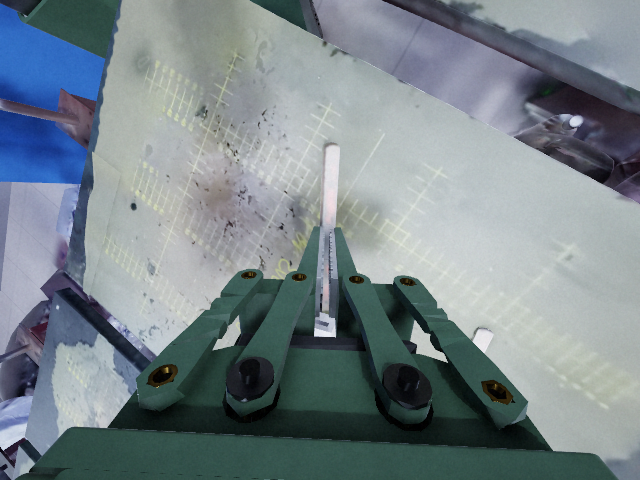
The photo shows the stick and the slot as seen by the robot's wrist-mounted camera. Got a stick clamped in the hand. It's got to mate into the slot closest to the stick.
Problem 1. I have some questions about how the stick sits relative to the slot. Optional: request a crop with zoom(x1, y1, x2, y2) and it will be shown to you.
zoom(270, 250, 370, 350)
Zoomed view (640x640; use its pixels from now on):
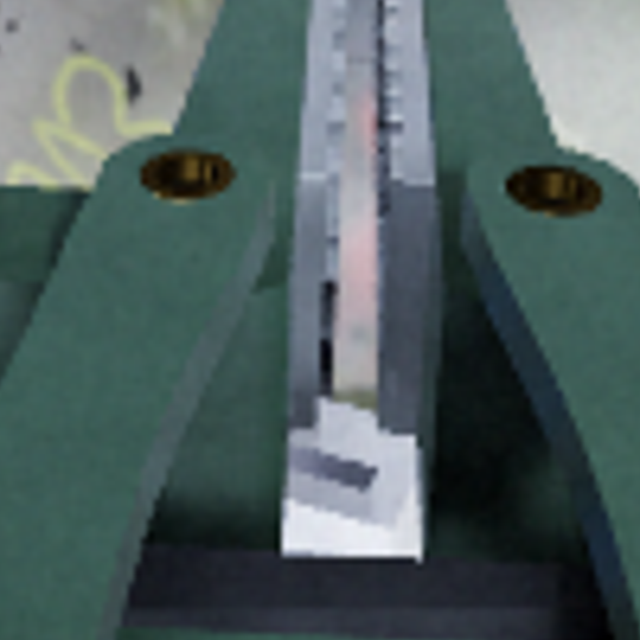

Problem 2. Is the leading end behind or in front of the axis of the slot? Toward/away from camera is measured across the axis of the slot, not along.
In front

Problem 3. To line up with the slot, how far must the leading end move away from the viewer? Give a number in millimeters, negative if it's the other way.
+4.4

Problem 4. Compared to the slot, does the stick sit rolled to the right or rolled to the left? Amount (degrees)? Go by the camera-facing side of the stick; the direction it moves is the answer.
Right, 17°

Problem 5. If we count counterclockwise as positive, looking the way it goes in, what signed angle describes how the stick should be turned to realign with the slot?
-17°

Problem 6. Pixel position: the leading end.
(341, 388)

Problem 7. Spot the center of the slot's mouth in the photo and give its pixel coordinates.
(325, 466)

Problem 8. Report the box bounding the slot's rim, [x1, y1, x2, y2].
[270, 441, 379, 492]

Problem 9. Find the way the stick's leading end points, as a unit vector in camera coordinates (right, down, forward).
[-0.03, 0.92, 0.38]

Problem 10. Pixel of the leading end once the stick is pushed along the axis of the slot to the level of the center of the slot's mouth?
(338, 491)

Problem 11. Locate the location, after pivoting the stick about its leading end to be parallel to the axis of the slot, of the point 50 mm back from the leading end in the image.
(354, 30)

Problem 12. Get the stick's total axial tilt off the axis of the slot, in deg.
1°
